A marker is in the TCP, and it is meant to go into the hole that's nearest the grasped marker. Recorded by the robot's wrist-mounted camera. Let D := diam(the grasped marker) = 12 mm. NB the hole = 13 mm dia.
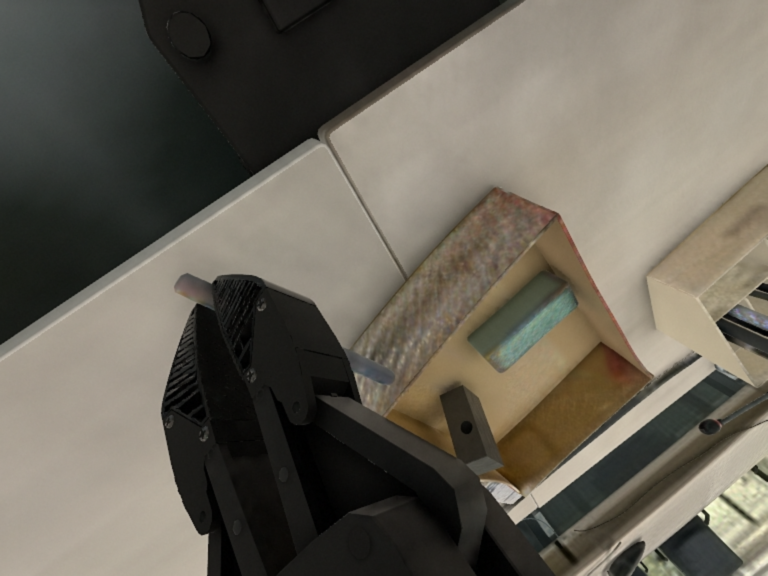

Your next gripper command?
Swing the marker's tail end 7 degrees right, pivoting on its leading end. Move the marker 7.0 mm left and 6.2 mm up in the image. Then push it straight in.

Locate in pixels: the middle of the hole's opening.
(466, 427)

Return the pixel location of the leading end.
(390, 378)

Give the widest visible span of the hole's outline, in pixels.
13

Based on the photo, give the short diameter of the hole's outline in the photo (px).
12

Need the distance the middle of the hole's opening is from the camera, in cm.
36.4 cm

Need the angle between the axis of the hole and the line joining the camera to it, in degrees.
28

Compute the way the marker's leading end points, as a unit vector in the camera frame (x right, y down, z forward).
[0.68, 0.46, 0.57]

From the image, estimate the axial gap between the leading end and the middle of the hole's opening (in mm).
142.1

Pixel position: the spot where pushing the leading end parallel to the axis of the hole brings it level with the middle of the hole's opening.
(474, 432)

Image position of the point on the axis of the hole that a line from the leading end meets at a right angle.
(382, 373)
